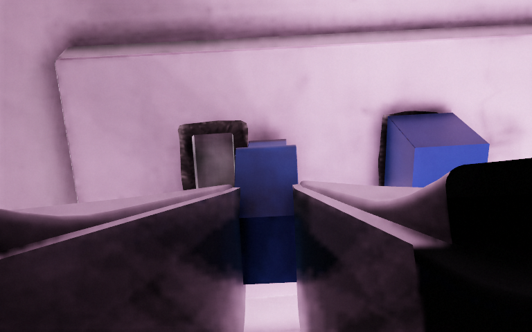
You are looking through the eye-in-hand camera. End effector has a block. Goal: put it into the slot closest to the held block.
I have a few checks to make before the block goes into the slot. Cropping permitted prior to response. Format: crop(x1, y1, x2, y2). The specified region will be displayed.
crop(140, 32, 440, 332)
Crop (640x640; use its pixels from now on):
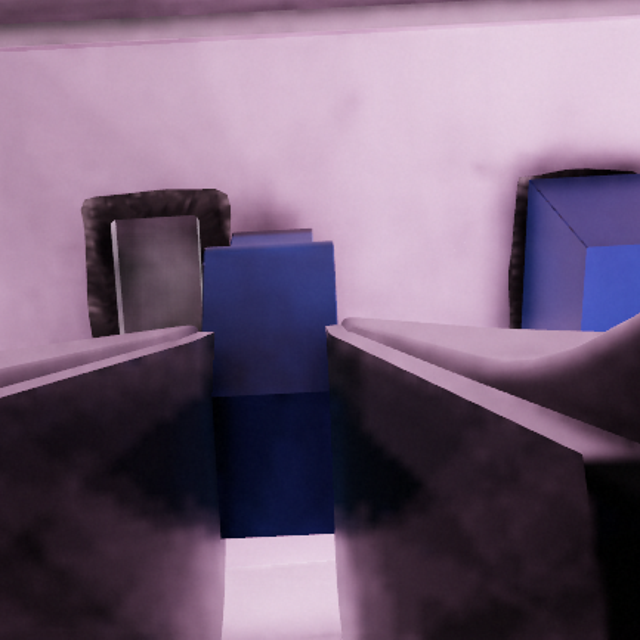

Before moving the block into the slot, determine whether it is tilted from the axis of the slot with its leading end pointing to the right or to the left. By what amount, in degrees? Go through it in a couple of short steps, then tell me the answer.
Leading end at (278,339)
20 mm back along its center line: (276,428)
If it were straight, that would be at (306,462)
The difference has a component of 26.4 px to the left
At about 14.66 px/mm, that's 26.4 / 14.66 = 1.8 mm
Its back end leans asin(1.8 / 20) = 5° that way, so its leading end points to the right
So: 5 degrees right

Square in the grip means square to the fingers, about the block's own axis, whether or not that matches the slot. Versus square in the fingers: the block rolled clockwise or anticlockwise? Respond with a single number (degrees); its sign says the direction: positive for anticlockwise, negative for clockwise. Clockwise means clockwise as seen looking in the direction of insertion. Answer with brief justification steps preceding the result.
Across its leading end, its midline runs from (239,341) to (318,337)
Square in the fingers, that would run from (239,340) to (318,337)
So it's rolled about 1° anticlockwise
So: 1

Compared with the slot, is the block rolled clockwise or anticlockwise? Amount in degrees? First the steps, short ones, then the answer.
Across its leading end, its midline runs from (239,341) to (318,337)
Matched to the slot, that would run from (239,340) to (318,338)
So it's rolled about 1° anticlockwise
So: 1 degree anticlockwise

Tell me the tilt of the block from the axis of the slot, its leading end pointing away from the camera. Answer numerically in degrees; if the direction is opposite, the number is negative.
8

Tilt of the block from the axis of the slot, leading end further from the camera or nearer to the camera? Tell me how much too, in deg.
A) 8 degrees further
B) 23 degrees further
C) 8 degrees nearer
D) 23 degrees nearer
A
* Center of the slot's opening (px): (161,324)
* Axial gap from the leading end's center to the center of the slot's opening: 4.2 mm
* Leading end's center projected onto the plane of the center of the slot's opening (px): (274,318)
